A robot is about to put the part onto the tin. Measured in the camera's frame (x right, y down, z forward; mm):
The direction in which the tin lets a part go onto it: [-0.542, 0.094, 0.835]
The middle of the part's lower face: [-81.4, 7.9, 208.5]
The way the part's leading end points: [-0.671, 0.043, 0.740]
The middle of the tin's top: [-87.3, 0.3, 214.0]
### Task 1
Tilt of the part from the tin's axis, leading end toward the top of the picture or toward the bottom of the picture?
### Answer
up
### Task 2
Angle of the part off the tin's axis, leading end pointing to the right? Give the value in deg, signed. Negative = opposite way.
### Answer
-9
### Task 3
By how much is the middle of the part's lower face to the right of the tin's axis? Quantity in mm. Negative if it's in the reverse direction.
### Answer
+2.4
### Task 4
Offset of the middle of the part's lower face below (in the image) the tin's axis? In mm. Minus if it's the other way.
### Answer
+8.2
